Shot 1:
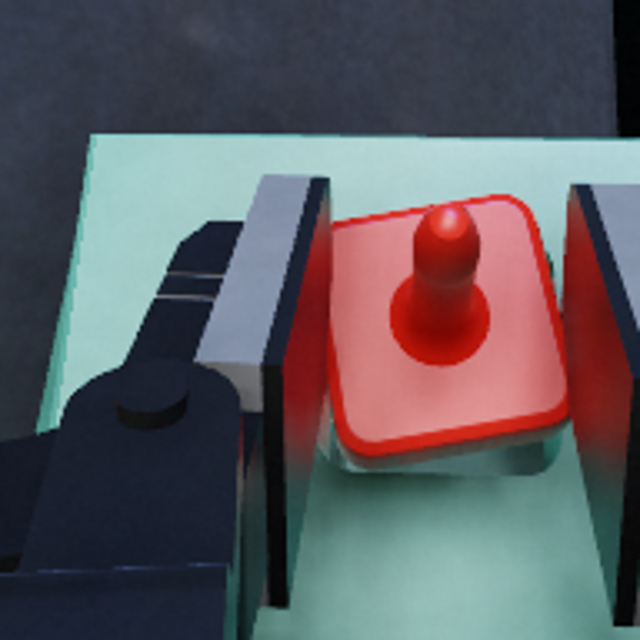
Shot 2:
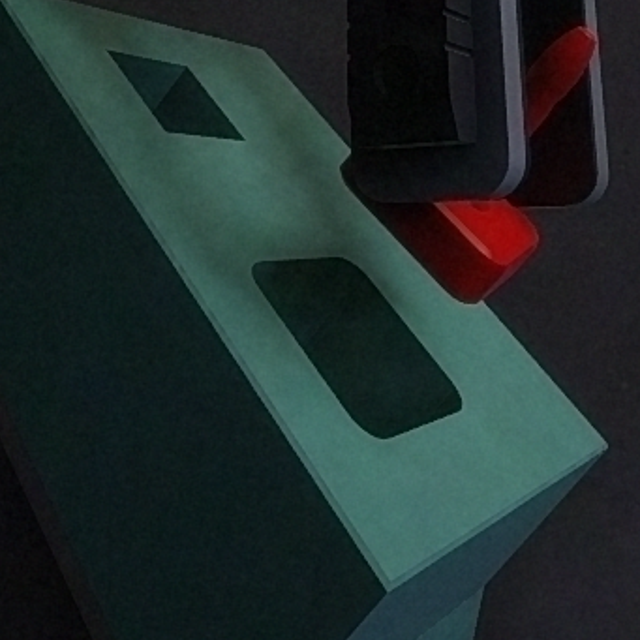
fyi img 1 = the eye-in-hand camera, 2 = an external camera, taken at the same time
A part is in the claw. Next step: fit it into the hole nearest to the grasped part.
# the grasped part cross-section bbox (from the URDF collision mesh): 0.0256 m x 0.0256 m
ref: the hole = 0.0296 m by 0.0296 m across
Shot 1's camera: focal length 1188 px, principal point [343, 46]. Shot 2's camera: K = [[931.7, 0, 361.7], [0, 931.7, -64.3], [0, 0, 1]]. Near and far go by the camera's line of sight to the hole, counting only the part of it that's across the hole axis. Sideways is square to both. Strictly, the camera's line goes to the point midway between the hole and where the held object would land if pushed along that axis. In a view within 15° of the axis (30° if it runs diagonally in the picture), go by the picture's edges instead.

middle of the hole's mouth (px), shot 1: [438, 348]
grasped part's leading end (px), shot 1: [437, 336]
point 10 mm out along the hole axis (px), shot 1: [440, 328]
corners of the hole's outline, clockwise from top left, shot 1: [325, 232], [552, 236], [564, 477], [315, 470]
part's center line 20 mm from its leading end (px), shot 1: [443, 280]
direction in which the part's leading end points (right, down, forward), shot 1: [0.04, 0.48, 0.88]
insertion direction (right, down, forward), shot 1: [0.06, 0.46, 0.89]
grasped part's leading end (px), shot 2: [425, 225]
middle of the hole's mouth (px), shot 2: [359, 336]
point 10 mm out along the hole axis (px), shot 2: [401, 285]
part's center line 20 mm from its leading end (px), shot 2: [513, 121]
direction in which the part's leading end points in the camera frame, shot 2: [-0.61, 0.78, 0.16]
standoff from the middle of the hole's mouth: 18.5 mm
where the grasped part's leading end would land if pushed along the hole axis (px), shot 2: [348, 319]
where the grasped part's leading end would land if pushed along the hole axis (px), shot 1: [435, 373]
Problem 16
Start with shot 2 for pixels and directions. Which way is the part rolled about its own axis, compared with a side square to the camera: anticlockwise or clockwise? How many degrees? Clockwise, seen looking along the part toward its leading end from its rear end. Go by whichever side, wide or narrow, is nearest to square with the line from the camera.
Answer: clockwise, 8.6°
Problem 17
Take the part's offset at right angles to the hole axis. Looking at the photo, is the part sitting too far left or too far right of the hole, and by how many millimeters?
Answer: Too far left, 2.7 mm
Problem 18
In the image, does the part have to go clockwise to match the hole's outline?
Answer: Yes.
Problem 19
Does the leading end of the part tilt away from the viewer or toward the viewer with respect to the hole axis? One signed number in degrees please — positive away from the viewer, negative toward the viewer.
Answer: 1.1
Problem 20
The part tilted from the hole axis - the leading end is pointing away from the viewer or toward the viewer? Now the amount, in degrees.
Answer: away, 1.1°
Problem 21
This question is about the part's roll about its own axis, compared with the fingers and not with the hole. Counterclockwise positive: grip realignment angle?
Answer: -11.9°
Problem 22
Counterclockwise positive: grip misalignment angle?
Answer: +11.9°
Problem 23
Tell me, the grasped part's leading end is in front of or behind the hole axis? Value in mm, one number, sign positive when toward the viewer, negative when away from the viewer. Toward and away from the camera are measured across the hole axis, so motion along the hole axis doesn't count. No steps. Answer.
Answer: -1.5
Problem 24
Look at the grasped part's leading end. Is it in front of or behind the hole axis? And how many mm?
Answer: behind, 1.5 mm
